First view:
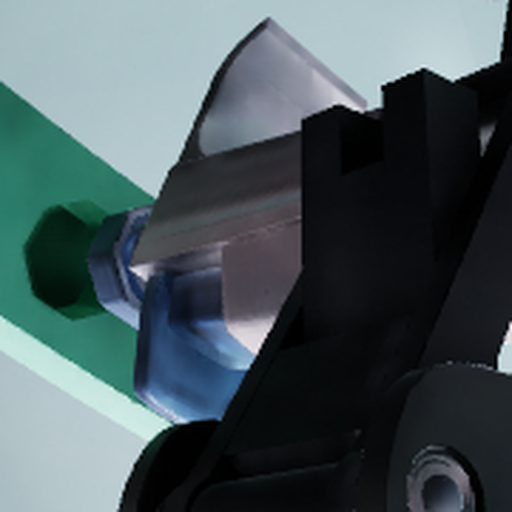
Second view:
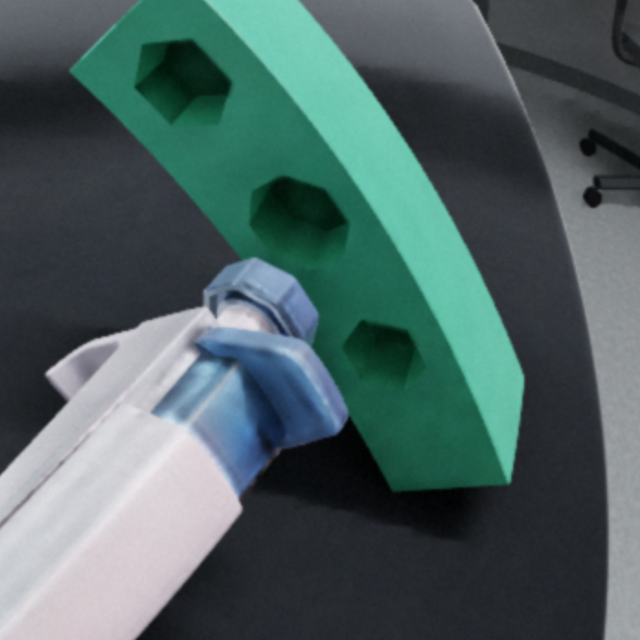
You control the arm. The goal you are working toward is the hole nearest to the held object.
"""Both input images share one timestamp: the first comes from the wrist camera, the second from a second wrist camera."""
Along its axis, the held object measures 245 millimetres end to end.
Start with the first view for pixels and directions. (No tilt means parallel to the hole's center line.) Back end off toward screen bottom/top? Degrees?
Toward screen top, 9°
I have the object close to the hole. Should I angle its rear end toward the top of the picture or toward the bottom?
Bottom
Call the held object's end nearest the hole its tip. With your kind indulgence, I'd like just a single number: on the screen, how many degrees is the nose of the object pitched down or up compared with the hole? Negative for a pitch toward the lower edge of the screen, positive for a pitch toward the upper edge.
-9°
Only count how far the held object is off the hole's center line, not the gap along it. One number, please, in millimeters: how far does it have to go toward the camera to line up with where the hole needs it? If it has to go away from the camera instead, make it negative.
-2 mm
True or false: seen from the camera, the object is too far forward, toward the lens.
True
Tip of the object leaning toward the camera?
Yes
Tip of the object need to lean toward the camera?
No
